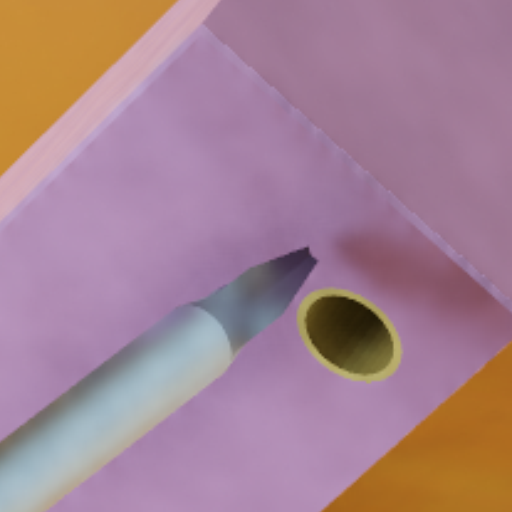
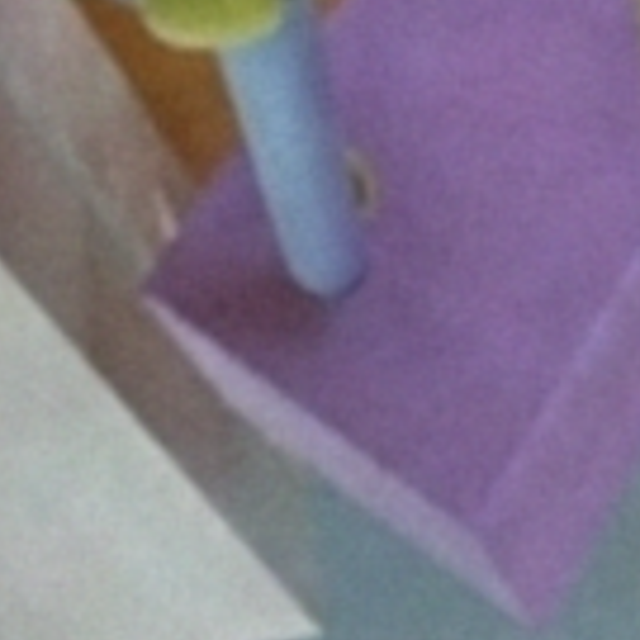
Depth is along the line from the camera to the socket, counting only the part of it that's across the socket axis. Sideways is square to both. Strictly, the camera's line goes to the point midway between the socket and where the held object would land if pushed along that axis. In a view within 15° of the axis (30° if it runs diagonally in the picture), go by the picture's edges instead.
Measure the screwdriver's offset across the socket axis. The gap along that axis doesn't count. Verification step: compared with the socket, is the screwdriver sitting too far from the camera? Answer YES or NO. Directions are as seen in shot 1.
NO
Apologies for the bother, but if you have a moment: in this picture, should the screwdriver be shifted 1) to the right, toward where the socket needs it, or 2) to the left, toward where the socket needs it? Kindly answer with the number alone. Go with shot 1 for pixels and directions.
1
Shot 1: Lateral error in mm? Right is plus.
-6 mm
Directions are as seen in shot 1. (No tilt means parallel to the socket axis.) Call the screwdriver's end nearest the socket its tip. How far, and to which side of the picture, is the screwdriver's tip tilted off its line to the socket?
11° to the right
